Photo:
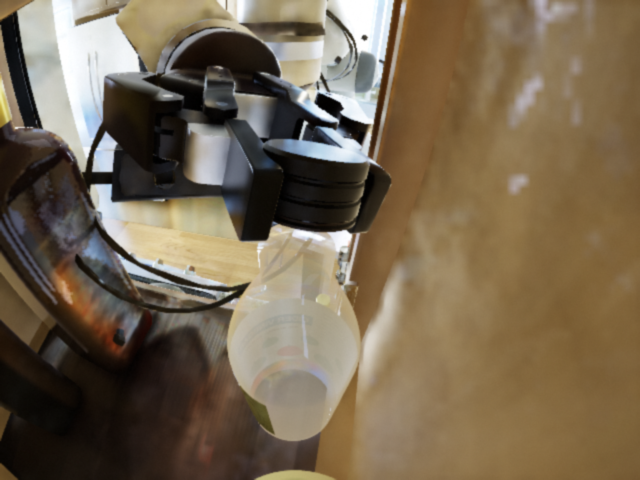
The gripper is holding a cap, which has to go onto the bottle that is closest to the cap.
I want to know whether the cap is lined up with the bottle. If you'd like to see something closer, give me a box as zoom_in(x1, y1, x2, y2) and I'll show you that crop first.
zoom_in(200, 120, 400, 320)
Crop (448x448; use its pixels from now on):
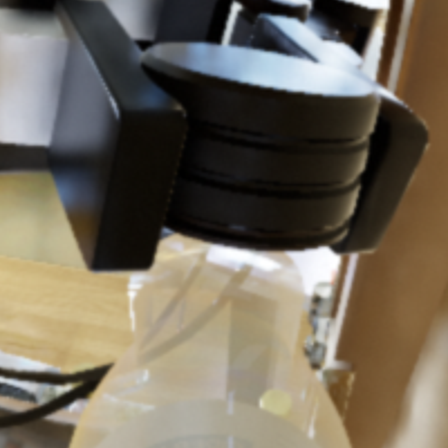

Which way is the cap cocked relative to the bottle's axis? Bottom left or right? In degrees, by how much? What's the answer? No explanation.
Left, 6°

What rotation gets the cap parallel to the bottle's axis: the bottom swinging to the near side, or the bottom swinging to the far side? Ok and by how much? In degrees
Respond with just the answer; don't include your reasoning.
Far side, 18°

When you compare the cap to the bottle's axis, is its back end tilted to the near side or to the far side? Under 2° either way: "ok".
Far side

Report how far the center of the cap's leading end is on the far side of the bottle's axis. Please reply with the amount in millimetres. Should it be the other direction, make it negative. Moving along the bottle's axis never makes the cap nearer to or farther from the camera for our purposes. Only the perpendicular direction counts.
1.0

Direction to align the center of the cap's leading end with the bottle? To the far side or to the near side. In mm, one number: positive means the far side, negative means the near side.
-1.0
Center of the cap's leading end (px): (236, 202)
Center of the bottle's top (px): (217, 284)
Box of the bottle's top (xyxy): [128, 226, 305, 354]
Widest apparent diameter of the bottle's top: 177 px
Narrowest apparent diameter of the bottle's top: 127 px
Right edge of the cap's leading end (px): (348, 220)
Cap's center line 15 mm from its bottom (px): (257, 90)
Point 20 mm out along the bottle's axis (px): (222, 170)
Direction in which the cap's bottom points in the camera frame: [-0.18, 0.89, 0.43]
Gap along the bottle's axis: 14.3 mm
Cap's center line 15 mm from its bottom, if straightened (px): (243, 102)
